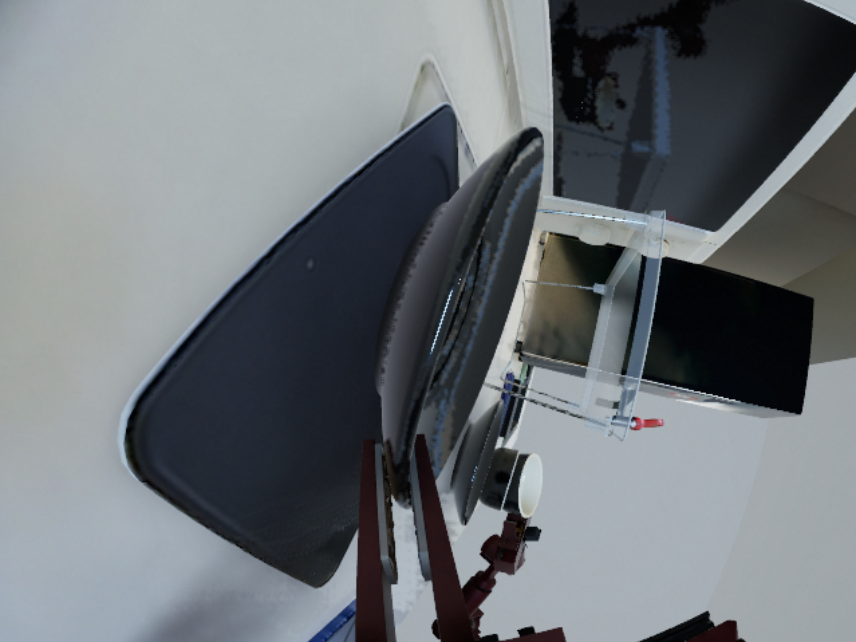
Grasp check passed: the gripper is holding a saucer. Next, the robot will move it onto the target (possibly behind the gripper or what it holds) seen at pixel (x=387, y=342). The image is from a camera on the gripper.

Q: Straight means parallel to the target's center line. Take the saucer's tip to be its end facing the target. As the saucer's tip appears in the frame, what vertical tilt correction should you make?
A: Tip tilted down

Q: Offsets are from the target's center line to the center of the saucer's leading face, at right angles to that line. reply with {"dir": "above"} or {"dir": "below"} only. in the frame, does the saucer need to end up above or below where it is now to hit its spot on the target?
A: {"dir": "below"}

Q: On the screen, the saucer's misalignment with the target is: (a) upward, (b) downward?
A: (a) upward

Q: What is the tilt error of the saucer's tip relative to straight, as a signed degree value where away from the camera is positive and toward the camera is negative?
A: -3°
